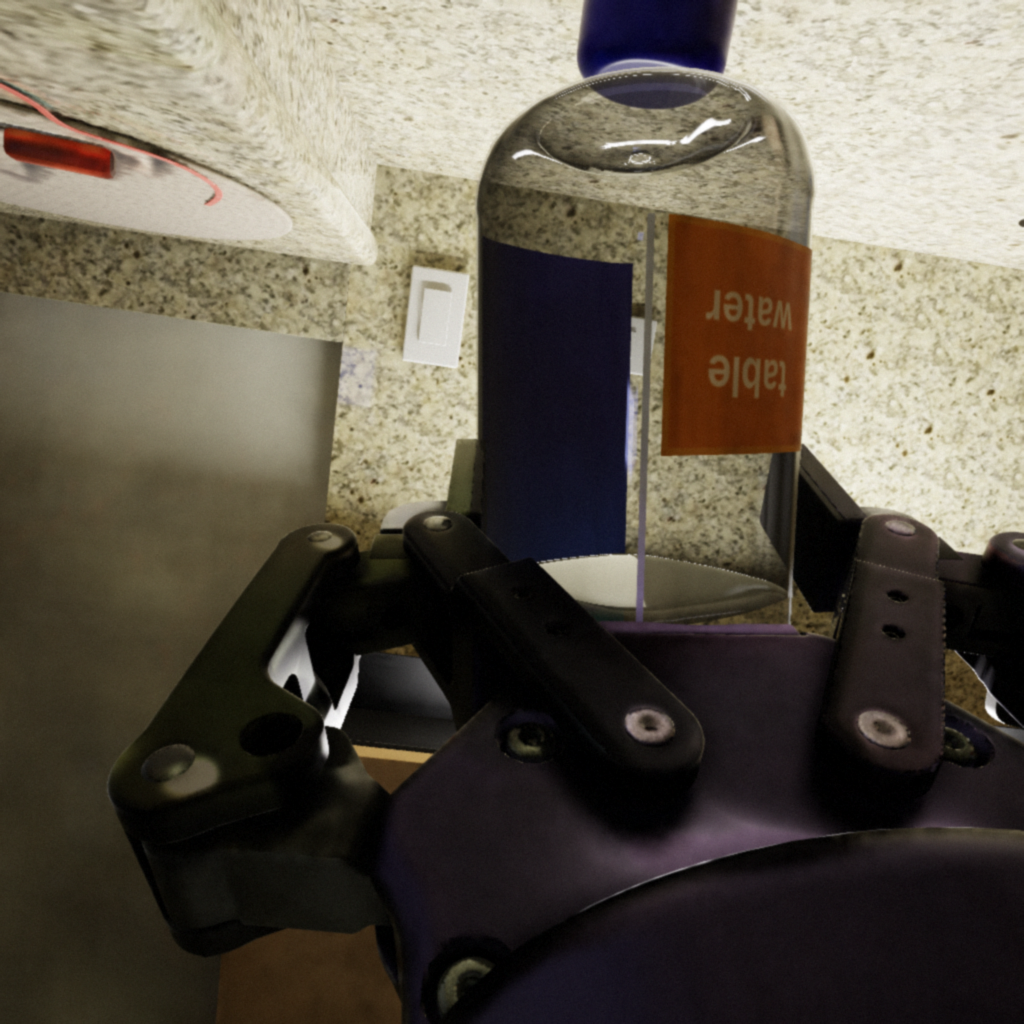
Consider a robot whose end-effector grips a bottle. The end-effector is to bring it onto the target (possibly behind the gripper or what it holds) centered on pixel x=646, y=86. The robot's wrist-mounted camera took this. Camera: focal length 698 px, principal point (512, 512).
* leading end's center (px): (641, 127)
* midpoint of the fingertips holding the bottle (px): (619, 468)
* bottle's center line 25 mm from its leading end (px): (637, 251)
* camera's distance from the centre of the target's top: 17.2 cm
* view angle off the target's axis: 67°
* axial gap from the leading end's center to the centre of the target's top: 8.0 mm
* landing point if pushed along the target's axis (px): (648, 86)
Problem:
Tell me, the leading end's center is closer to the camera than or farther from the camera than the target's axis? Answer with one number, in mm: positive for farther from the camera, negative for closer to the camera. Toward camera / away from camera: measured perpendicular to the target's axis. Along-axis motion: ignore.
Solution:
-0.1
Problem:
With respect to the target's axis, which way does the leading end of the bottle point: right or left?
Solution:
left
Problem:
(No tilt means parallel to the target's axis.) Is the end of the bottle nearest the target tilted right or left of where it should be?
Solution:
left
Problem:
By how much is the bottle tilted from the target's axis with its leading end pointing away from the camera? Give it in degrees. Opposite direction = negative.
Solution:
1
